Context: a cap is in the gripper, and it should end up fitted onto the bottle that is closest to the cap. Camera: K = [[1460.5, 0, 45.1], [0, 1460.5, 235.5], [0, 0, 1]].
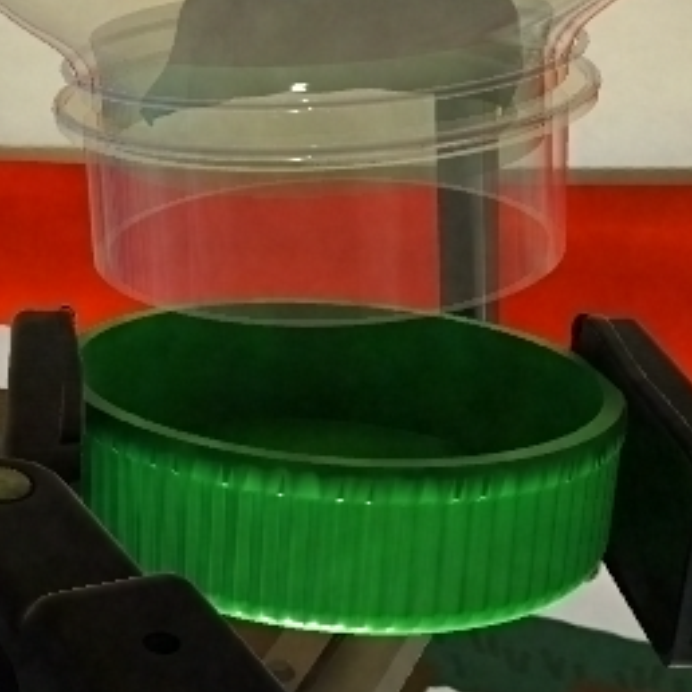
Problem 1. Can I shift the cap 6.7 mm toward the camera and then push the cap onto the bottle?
No. That move goes the wrong way. Swing the cap's back end 5.2° right and 6.9° away from the camera, pivoting on its leading end. Shift the cap 6.7 mm away from the camera. Then push it straight on.
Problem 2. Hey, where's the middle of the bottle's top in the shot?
(322, 243)
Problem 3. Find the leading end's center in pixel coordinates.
(331, 367)
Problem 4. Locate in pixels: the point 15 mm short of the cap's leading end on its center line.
(324, 499)
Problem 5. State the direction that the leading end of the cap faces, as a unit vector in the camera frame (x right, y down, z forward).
[0.01, -0.98, -0.21]
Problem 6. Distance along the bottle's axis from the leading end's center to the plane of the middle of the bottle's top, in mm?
11.9 mm
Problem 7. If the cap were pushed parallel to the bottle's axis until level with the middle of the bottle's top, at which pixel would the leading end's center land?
(327, 263)
